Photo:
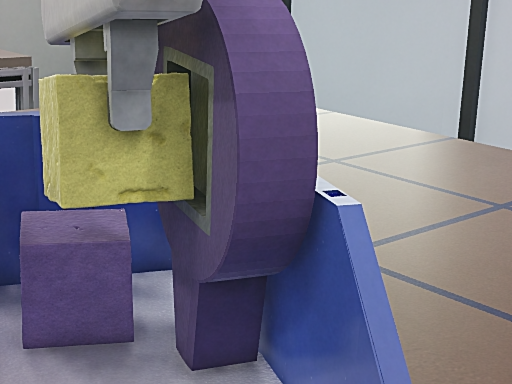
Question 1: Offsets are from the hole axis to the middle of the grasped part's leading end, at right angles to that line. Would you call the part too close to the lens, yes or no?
No
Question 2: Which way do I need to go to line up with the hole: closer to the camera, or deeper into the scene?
Closer to the camera.
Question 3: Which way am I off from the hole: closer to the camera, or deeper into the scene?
Deeper into the scene.
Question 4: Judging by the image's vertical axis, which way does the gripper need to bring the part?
Down
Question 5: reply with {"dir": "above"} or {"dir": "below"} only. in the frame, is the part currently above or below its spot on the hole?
{"dir": "above"}
